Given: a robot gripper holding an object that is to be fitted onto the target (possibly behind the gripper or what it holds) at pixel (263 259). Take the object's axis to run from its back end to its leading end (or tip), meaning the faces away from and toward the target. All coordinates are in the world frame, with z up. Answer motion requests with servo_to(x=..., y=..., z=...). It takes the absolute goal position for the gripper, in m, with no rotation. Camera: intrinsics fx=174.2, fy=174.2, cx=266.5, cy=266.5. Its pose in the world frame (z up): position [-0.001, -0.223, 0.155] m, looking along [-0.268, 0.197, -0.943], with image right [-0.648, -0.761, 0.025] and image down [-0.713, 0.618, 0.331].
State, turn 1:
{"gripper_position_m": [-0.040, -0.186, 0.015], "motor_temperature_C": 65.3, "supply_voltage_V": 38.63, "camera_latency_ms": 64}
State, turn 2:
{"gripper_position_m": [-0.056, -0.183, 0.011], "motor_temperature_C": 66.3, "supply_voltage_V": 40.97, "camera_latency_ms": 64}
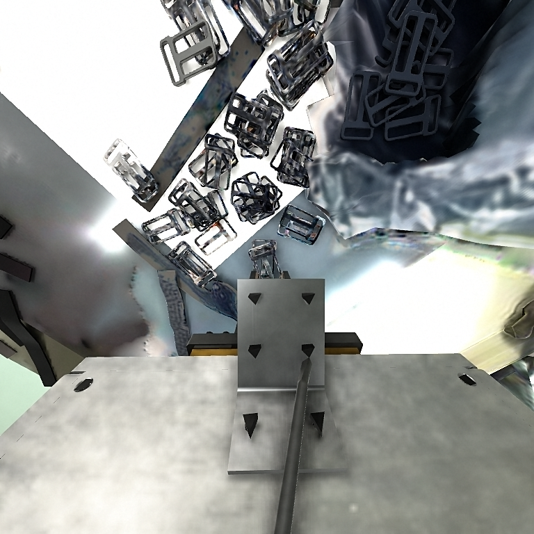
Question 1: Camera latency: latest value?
64 ms
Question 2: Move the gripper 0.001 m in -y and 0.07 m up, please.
servo_to(x=-0.056, y=-0.184, z=0.081)
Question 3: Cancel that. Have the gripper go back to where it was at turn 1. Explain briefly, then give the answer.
Now at [-0.056, -0.183, 0.011]
Move by [0.016, -0.003, 0.004]
x: -0.056 + 0.016 = -0.040
y: -0.183 - 0.003 = -0.186
z: 0.011 + 0.004 = 0.015
Answer: servo_to(x=-0.040, y=-0.186, z=0.015)
